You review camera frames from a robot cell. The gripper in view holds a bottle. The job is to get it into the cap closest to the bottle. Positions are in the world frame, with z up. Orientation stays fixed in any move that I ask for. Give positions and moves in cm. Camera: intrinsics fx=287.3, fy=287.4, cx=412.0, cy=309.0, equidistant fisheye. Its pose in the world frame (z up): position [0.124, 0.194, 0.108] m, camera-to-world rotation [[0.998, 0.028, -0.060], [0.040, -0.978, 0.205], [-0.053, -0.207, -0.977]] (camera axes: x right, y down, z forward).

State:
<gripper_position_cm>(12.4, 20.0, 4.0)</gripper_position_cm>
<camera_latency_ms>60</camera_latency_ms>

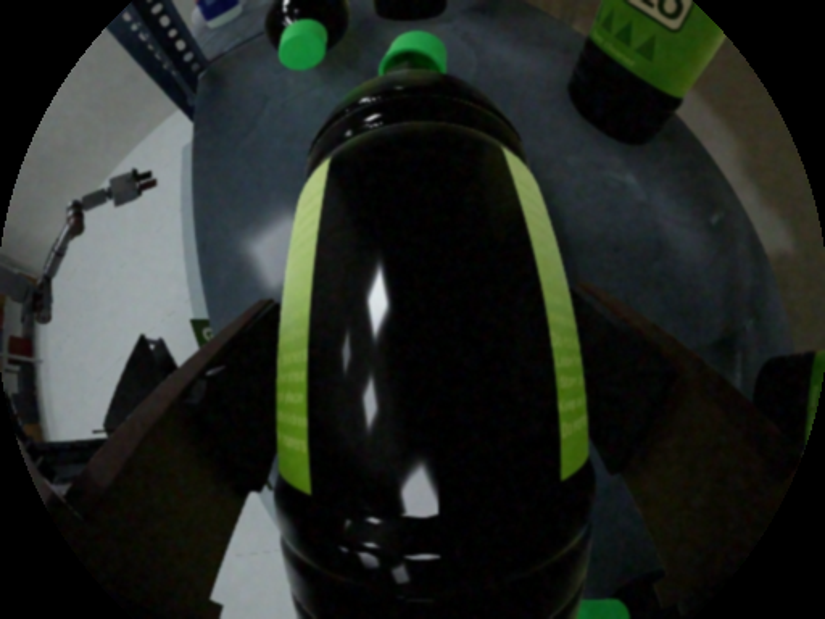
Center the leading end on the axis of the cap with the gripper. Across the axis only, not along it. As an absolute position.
(12.4, 20.0, 4.2)
